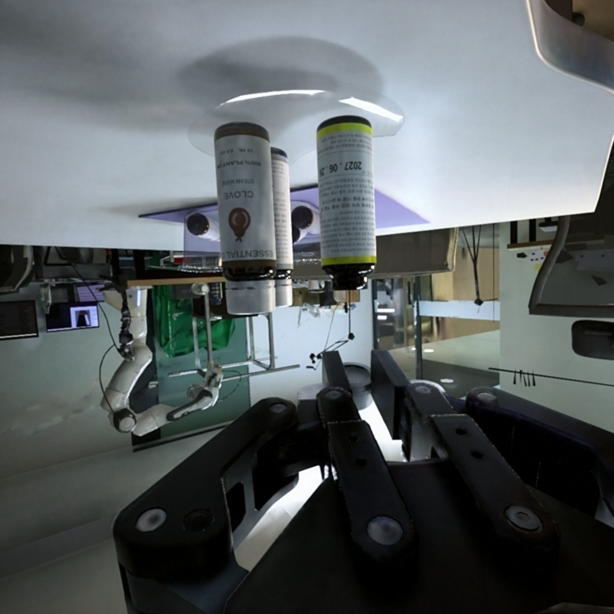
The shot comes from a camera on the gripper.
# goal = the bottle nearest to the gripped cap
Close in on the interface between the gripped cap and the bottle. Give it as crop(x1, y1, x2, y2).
crop(240, 240, 420, 420)
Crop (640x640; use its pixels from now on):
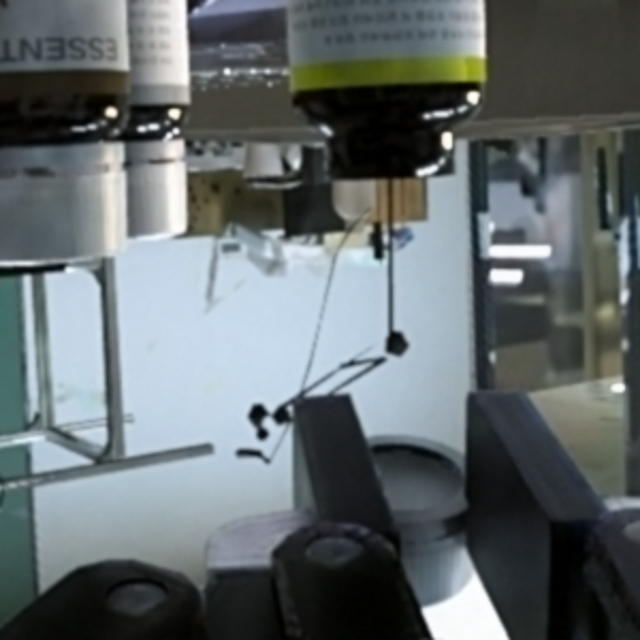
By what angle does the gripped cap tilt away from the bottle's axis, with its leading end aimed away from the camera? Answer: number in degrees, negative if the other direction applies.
-17
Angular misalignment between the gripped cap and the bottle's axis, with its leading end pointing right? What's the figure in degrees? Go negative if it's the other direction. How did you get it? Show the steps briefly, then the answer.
Leading end at (399, 475)
10 mm back along its center line: (397, 539)
If it were straight, that would be at (402, 549)
The difference has a component of 5.0 px left
At about 7.6 px/mm, that's 5.0 / 7.6 = 0.7 mm
Its tail end leans asin(0.7 / 10) = 4° that way, so its leading end points right
Final answer: 4
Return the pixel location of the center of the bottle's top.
(390, 177)
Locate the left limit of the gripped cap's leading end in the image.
(317, 471)
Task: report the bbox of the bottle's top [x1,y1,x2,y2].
[325, 173, 456, 180]
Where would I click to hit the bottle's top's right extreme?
(456, 174)
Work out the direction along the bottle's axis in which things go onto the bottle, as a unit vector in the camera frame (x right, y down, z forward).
[-0.04, -1.00, -0.08]
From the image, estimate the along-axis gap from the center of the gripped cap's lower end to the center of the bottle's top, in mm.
39.3 mm
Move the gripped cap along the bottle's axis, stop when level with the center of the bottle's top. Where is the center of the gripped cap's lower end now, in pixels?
(389, 175)
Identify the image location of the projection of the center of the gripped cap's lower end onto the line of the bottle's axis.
(401, 489)
